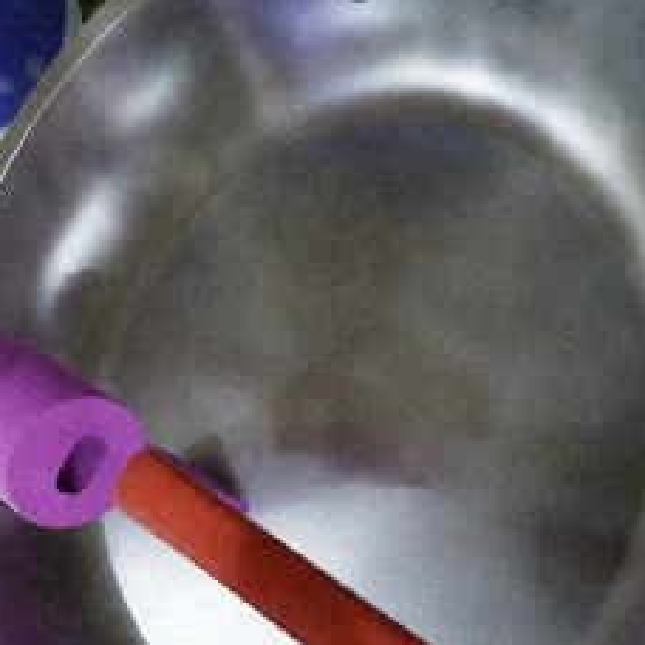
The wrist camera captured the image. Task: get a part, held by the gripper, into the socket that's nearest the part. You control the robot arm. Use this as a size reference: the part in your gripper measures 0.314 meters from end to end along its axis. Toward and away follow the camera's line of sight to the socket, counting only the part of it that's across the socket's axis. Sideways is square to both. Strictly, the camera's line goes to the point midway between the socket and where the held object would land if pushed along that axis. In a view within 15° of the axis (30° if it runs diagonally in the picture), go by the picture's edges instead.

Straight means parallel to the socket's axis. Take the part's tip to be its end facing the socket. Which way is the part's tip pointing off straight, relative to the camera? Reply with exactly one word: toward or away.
away
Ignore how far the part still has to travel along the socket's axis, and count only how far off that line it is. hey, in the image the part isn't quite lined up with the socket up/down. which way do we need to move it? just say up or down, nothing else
down
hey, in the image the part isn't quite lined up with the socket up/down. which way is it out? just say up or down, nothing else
up
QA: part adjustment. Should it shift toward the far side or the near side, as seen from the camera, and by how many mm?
Far side, 6.4 mm
